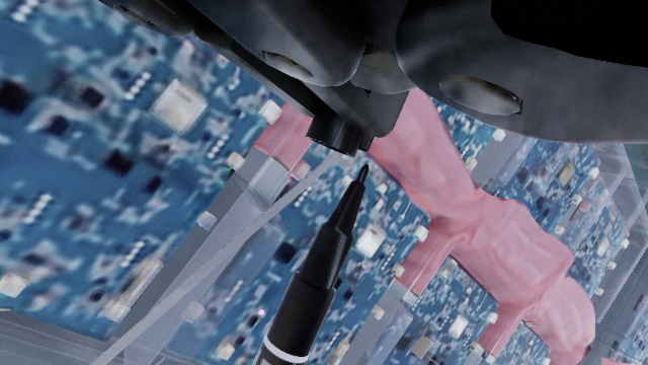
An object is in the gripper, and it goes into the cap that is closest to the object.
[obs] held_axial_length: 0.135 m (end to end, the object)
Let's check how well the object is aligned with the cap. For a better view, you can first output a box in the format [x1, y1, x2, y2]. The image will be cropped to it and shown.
[250, 100, 430, 280]
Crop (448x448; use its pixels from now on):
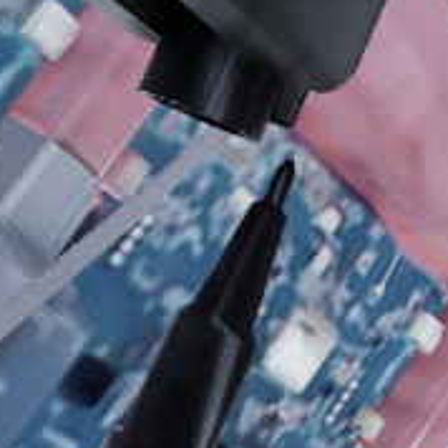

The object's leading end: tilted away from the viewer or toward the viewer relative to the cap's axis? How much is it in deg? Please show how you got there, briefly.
If it were straight, the object would be seen about 86° from end-on
It's seen about 85° from end-on
Its back end leans 86 - 85 = 1° toward the viewer, so its leading end points away from the viewer
=> away, 1°

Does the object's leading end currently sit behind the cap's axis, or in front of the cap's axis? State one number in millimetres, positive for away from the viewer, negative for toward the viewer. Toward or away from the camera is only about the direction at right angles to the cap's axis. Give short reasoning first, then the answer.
Leading end at (292, 159), cap at (198, 115)
Gap along the axis ≈ 0.2 mm
Pushed straight in, it lands at (292, 157)
Its miss has a component of 1.1 px away from the viewer
Scale that way ≈ 0.95 px/mm
Offset = 1.1 / 0.95 = 1.2 mm
=> 1.2
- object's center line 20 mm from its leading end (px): (193, 381)
